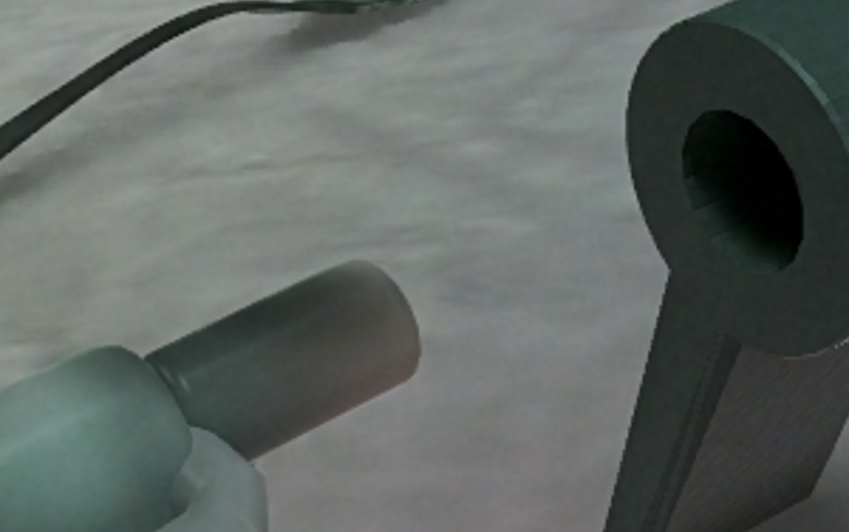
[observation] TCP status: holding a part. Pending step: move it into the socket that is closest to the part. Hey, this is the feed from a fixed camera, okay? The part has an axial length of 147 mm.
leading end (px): (389, 313)
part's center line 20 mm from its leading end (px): (176, 426)
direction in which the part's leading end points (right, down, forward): [0.75, -0.44, 0.50]
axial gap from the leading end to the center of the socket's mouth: 32.6 mm
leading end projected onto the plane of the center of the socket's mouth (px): (699, 175)
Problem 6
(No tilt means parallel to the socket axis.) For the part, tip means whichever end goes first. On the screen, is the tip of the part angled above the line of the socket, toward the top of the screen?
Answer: Yes
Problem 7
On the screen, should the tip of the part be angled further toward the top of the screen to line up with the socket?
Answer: No
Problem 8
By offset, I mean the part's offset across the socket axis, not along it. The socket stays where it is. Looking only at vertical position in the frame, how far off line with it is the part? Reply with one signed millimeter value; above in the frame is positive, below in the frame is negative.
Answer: +2.8 mm
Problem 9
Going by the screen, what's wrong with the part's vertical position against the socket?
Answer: It's high
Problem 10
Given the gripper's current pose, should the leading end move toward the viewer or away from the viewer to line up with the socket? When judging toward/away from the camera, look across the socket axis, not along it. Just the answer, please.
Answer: toward
